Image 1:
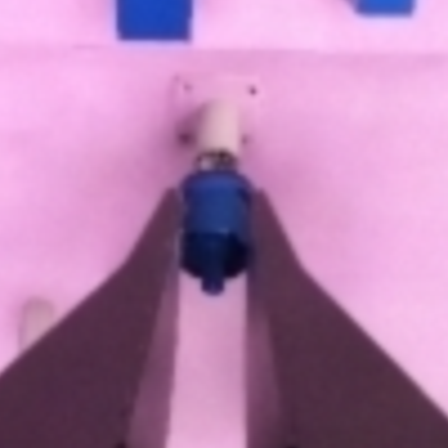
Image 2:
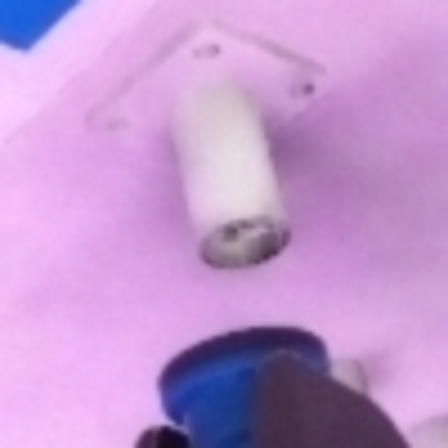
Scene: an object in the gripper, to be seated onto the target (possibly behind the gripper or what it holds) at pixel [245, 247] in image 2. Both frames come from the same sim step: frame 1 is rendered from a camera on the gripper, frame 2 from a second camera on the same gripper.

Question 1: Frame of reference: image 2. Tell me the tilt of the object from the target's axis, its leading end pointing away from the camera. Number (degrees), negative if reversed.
-1

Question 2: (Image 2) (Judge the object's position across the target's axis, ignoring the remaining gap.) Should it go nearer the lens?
No

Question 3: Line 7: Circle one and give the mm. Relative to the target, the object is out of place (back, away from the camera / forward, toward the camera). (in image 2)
Forward, toward the camera, 2.9 mm

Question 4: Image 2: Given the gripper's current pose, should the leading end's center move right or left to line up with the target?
Right

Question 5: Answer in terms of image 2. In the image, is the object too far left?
Yes
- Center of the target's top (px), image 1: (217, 166)
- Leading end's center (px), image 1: (215, 195)
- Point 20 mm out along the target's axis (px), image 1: (215, 244)
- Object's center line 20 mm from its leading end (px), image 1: (212, 281)
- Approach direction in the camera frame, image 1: [0.07, -0.59, 0.81]
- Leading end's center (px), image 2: (241, 362)
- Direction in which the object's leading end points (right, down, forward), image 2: [-0.21, -0.84, 0.50]
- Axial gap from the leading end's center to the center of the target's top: 11.8 mm
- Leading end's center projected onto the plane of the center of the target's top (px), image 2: (211, 239)
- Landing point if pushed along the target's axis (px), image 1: (216, 150)
